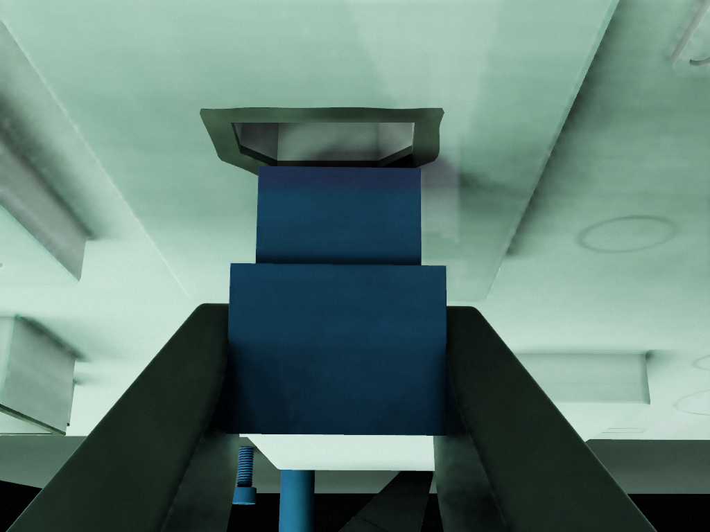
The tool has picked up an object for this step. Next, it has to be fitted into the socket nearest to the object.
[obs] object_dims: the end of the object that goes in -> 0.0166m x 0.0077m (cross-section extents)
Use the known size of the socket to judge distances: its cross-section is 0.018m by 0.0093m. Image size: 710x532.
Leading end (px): [339, 177]
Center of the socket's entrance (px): [323, 146]
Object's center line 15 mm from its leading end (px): [338, 317]
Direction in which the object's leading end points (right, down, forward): [0.01, -0.98, 0.18]
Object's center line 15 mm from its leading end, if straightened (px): [337, 312]
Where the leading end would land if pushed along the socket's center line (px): [340, 155]
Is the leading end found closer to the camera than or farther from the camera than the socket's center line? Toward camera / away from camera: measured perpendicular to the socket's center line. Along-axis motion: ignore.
Farther
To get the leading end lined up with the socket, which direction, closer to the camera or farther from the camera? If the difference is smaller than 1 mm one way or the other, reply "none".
Closer
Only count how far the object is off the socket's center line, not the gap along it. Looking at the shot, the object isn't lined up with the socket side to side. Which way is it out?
Right
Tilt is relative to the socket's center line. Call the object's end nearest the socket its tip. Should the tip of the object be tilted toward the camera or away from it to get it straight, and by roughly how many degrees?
Away from the camera, 10°
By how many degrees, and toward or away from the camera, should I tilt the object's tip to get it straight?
10 degrees, away from the camera.
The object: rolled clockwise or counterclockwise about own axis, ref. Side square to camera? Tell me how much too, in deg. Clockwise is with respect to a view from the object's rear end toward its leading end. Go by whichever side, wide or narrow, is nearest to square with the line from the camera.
0°
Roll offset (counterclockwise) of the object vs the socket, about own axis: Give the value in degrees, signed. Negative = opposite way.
0
